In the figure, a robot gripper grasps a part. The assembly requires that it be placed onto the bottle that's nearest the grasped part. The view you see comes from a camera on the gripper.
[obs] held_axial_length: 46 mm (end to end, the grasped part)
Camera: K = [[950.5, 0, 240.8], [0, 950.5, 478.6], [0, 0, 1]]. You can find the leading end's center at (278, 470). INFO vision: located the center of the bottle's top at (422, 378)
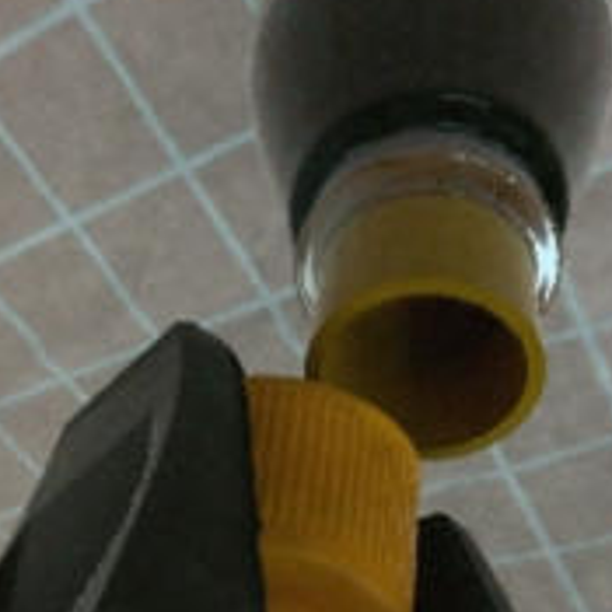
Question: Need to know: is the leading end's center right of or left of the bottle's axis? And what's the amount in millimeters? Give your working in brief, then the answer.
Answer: Leading end at (278, 470), bottle at (422, 378)
Gap along the axis ≈ 6.5 mm
Pushed straight on, it lands at (284, 430)
Its miss has a component of 133.0 px left
Scale that way ≈ 9.08 px/mm
Offset = 133.0 / 9.08 = 14.6 mm
Answer: 14.6 mm left

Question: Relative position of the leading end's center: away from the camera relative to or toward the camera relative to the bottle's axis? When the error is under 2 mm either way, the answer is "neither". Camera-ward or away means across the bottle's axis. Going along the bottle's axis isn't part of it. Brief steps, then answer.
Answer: Leading end at (278, 470), bottle at (422, 378)
Gap along the axis ≈ 6.5 mm
Pushed straight on, it lands at (284, 430)
Its miss has a component of 62.1 px away from the camera
Scale that way ≈ 6.68 px/mm
Offset = 62.1 / 6.68 = 9.3 mm
Answer: away

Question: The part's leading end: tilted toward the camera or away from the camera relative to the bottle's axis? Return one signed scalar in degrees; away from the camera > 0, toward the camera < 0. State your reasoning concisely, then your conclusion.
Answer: If it were straight, the part would be seen about 47° from end-on
It's seen about 52° from end-on
Its rear end leans 52 - 47 = 5° away from the camera, so its leading end points toward the camera
Answer: -5
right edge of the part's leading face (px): (421, 482)
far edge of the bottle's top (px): (409, 461)
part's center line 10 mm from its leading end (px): (268, 545)
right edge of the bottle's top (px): (545, 387)
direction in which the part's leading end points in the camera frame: [0.13, -0.79, 0.60]
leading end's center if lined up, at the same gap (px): (422, 419)
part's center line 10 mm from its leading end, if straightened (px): (267, 540)
